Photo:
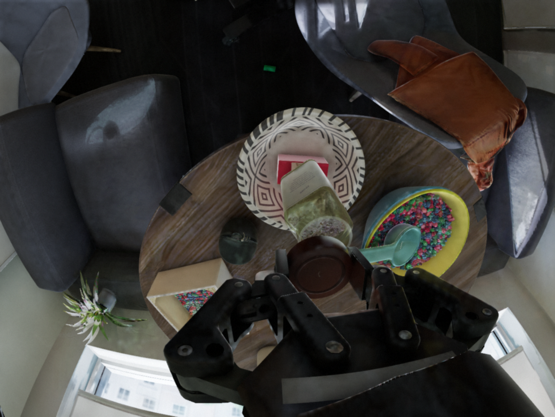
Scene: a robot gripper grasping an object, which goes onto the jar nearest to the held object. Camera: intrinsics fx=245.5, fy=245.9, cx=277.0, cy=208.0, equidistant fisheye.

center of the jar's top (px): [325, 240]
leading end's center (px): [317, 263]
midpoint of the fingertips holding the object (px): [314, 261]
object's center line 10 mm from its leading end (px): [319, 273]
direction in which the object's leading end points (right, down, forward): [-0.04, -0.46, 0.89]
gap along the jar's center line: 10.6 mm
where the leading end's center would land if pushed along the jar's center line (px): [314, 253]
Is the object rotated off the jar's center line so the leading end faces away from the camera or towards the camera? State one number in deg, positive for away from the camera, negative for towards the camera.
1
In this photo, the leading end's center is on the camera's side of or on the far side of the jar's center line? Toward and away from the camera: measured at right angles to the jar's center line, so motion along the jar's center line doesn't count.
far side
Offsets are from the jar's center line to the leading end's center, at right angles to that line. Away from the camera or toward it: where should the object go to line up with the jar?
Toward it
